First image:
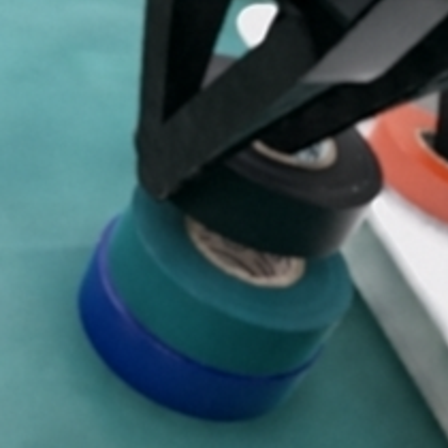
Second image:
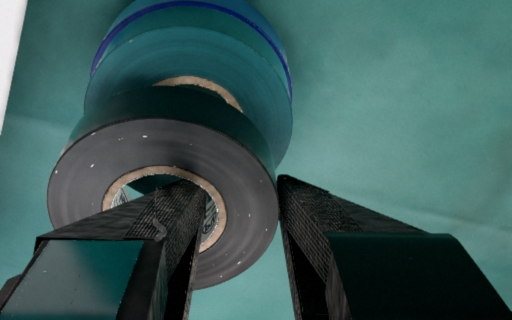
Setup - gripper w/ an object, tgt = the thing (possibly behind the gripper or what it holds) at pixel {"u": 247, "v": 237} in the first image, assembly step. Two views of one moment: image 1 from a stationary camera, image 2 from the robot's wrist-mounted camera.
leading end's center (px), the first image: (245, 174)
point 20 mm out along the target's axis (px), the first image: (280, 184)
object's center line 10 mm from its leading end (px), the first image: (262, 147)
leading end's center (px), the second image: (171, 179)
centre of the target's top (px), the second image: (189, 126)
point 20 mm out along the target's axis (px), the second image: (184, 161)
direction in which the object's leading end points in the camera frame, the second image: [-0.04, -0.57, 0.82]
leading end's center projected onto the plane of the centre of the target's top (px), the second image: (174, 159)
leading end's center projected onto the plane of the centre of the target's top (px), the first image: (228, 203)
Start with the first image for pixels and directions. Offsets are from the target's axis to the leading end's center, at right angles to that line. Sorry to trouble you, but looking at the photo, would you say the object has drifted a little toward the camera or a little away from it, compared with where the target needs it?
away
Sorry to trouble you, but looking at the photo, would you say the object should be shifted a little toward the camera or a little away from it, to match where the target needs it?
toward
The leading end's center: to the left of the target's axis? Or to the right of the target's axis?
left
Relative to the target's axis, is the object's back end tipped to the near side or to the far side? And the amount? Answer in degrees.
1° to the near side
